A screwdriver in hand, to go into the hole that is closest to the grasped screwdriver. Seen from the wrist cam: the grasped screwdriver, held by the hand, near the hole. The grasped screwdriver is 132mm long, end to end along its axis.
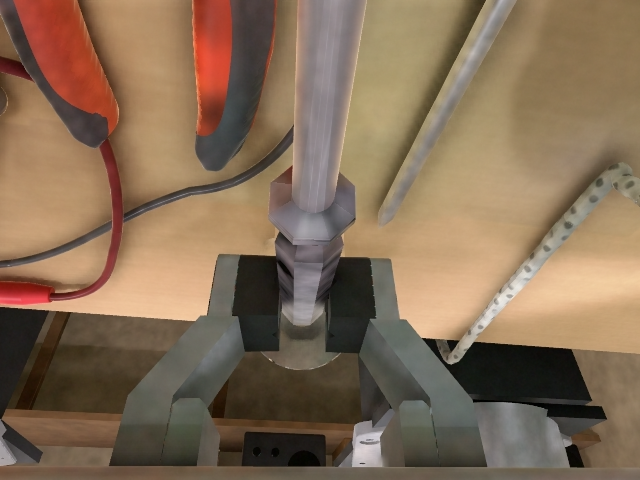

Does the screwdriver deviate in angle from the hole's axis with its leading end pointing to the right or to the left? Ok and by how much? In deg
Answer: left, 1°
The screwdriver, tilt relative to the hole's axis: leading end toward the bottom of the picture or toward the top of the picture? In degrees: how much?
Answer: down, 6°
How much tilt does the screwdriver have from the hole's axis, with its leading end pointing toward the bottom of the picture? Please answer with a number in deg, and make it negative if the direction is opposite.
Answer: 6
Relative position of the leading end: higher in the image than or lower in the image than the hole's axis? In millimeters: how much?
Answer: higher, 0.4 mm
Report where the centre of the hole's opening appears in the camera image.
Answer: (302, 312)
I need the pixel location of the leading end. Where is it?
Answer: (302, 310)
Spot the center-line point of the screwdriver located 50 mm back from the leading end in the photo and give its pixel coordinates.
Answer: (307, 254)
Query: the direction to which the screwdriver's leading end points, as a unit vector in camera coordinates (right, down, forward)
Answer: [-0.06, 0.36, 0.93]
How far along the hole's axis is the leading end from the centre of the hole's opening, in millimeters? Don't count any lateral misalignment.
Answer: Can't tell exactly from nearly end-on: probably 0 to 13 mm. A side view would help.
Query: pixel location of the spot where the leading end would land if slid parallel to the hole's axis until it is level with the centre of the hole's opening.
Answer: (301, 311)
